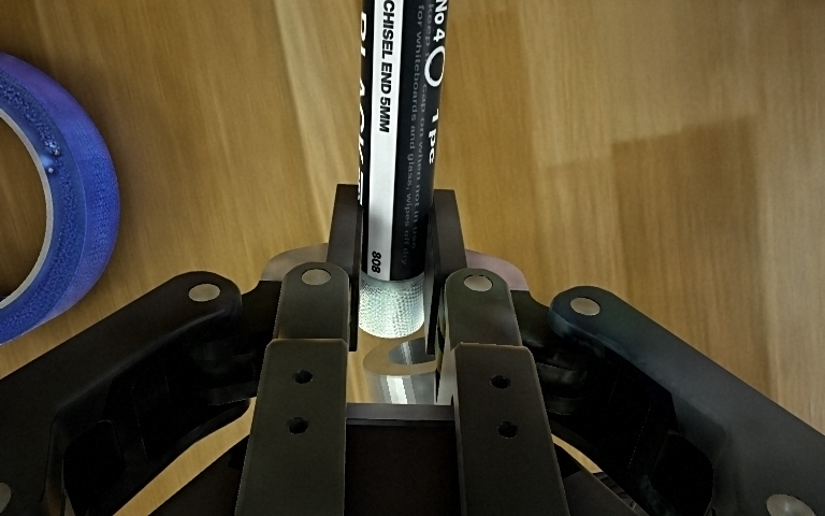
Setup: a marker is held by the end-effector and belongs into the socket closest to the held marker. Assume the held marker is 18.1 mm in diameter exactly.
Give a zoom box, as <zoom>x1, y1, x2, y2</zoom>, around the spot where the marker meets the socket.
<zoom>220, 0, 660, 440</zoom>
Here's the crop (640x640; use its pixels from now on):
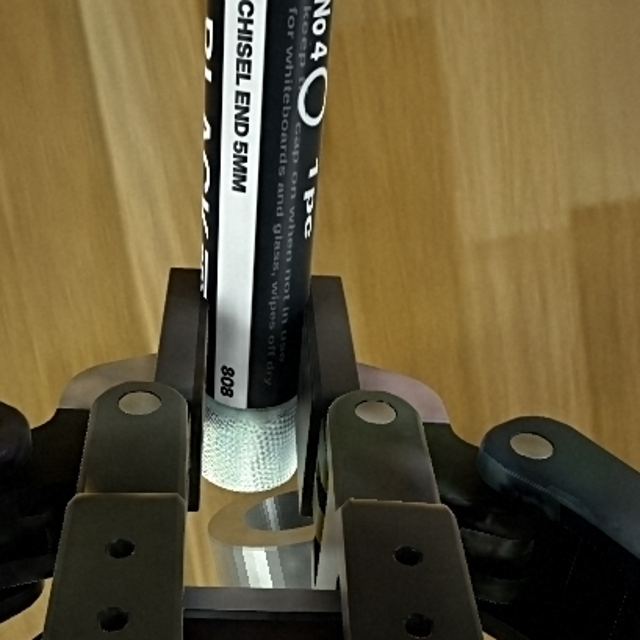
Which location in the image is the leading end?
(246, 460)
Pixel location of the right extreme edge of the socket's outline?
(349, 496)
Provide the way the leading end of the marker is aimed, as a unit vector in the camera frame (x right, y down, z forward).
[-0.06, 0.85, 0.53]
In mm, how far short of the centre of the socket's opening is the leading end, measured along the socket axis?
11.6 mm
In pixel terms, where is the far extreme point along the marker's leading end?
(245, 431)
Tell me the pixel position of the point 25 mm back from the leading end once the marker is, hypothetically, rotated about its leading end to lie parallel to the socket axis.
(217, 325)
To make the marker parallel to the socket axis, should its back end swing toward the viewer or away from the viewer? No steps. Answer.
Away
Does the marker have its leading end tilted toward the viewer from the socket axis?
No
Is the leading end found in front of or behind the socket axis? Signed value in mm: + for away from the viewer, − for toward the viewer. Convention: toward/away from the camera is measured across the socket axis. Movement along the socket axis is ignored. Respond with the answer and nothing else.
-2.4
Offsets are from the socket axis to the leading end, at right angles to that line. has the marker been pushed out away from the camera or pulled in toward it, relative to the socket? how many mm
pulled in toward the camera, 2.4 mm
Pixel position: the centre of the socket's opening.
(296, 508)
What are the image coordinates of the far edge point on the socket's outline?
(291, 491)
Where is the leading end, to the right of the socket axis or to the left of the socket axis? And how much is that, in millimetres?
Left, 7.0 mm
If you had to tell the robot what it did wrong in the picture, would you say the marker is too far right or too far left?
I'd say it's too far left.
